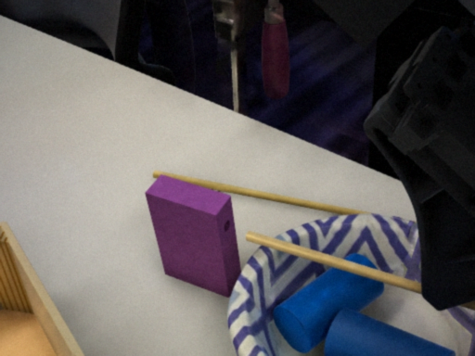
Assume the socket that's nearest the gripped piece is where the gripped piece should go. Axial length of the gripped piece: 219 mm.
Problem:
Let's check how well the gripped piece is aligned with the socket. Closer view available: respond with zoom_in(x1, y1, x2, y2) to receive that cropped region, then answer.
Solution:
zoom_in(200, 190, 300, 290)
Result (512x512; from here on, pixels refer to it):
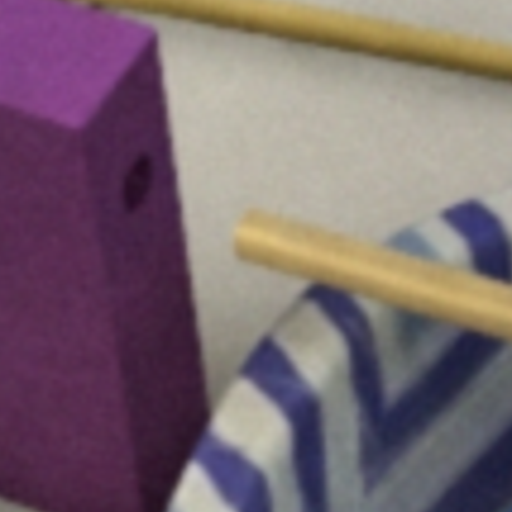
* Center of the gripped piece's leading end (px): (243, 232)
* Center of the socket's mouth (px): (137, 183)
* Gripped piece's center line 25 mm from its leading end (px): (458, 297)
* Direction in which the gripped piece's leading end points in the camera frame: [-0.89, -0.24, 0.40]
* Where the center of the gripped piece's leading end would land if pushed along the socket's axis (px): (116, 191)
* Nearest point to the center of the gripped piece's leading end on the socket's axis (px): (263, 223)
